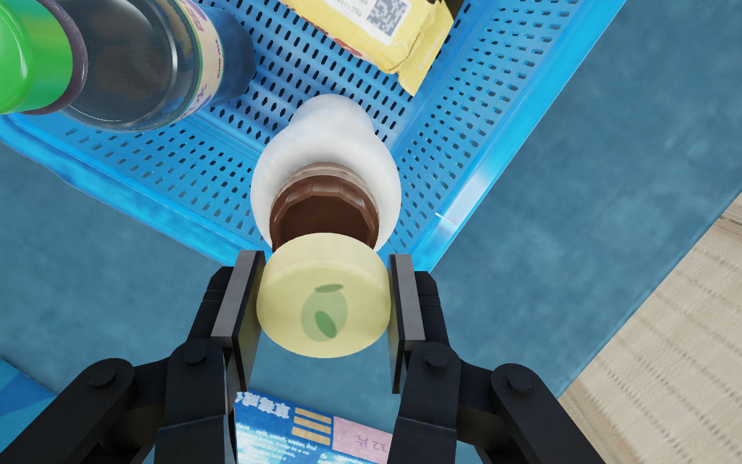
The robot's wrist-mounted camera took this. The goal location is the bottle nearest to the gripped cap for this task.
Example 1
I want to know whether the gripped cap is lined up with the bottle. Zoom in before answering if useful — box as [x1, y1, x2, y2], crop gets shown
[190, 120, 430, 360]
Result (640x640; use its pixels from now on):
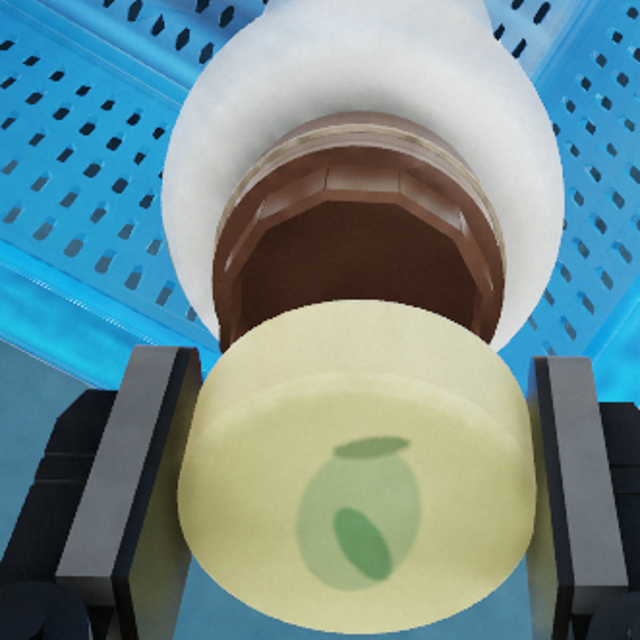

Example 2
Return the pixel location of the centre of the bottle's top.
[356, 322]

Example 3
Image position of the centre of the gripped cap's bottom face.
[364, 429]

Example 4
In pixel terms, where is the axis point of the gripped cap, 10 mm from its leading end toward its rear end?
[360, 487]

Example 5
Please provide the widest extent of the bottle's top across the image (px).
278 px

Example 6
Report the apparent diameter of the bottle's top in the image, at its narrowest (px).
255 px

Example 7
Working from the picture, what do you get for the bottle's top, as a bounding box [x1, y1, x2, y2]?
[218, 188, 493, 444]

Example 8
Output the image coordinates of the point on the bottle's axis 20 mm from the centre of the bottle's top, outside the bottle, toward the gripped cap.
[350, 389]

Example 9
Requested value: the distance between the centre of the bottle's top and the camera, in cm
15.4 cm

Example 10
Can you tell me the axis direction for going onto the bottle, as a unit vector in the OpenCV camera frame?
[-0.07, -0.34, 0.94]

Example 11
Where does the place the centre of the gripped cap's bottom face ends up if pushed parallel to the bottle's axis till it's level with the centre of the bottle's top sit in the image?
[365, 402]

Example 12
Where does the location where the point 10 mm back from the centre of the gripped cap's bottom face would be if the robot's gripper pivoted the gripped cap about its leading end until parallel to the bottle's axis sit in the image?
[362, 468]

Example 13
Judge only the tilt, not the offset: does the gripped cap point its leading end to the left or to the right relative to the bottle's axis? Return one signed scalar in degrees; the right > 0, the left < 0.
0

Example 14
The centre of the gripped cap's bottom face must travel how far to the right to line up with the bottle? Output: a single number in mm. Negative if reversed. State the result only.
-1.8

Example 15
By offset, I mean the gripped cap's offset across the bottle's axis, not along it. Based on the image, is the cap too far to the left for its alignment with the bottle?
No

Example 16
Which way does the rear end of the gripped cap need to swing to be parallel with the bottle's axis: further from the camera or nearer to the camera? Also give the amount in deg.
Nearer, 16°

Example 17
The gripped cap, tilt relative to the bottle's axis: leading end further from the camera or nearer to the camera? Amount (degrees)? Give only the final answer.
Nearer, 16°

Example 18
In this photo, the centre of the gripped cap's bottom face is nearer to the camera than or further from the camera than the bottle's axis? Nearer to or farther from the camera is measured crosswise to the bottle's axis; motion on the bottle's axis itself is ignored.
Further
